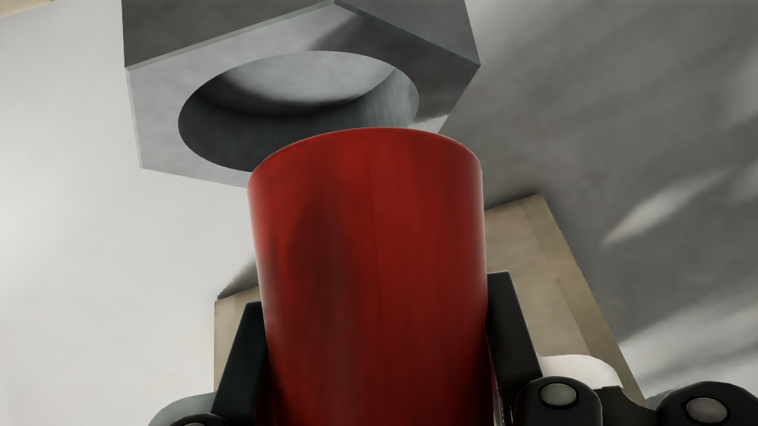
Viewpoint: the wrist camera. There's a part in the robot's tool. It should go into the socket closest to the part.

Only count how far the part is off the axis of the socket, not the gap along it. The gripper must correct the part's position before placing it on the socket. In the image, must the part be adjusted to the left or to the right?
To the left
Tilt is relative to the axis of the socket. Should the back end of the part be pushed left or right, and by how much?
Right, 4°
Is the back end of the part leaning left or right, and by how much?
Left, 4°
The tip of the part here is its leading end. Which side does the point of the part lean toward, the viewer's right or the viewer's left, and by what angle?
The viewer's right, 4°
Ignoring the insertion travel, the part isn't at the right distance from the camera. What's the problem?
It's too close to the camera.
